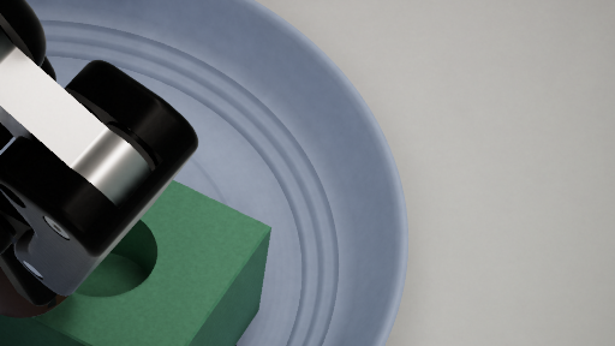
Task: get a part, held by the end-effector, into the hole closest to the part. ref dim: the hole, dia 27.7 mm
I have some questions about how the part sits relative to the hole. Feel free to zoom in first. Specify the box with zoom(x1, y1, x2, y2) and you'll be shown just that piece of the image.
zoom(0, 76, 270, 346)
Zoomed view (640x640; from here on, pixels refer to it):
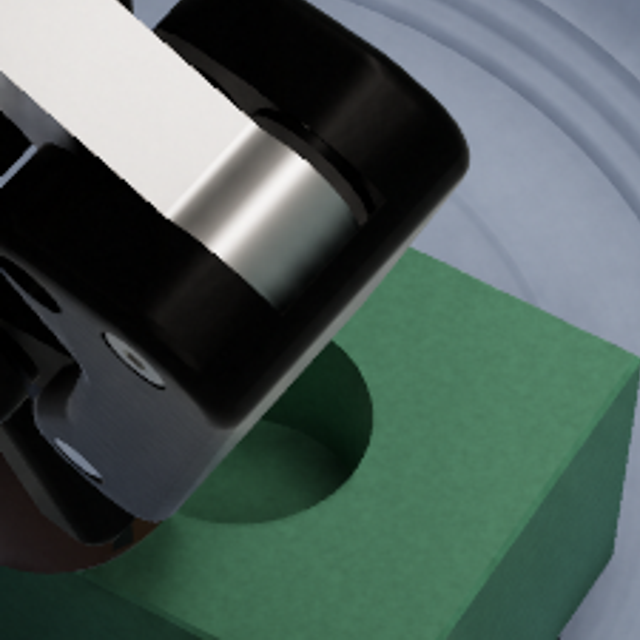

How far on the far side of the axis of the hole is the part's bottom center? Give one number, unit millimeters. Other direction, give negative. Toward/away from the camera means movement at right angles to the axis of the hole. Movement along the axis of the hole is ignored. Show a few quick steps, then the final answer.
Bottom at (71, 466), hole at (238, 414)
Gap along the axis ≈ 5.2 mm
Pushed straight in, it lands at (72, 497)
Its miss has a component of 80.3 px nearer to the camera
Scale that way ≈ 7.91 px/mm
Offset = 80.3 / 7.91 = 10.2 mm
So: -10.2

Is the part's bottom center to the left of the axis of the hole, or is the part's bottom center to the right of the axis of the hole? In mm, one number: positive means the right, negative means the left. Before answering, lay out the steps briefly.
Bottom at (71, 466), hole at (238, 414)
Gap along the axis ≈ 5.2 mm
Pushed straight in, it lands at (72, 497)
Its miss has a component of 166.6 px to the left
Scale that way ≈ 9.92 px/mm
Offset = 166.6 / 9.92 = 16.8 mm
So: -16.8

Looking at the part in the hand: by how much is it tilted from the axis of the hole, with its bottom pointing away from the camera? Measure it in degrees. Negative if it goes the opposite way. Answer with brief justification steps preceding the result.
Bottom at (71, 466)
10 mm back along its center line: (45, 419)
If it were straight, that would be at (69, 405)
The difference has a component of 11.4 px nearer to the camera
At about 8.18 px/mm, that's 11.4 / 8.18 = 1.4 mm
Its top leans asin(1.4 / 10) = 8° that way, so its bottom points further from the camera
So: +8

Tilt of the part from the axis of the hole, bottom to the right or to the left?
Right
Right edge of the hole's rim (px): (373, 413)
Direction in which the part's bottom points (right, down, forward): [0.10, 0.51, 0.85]
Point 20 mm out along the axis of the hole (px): (241, 293)
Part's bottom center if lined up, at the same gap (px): (239, 383)
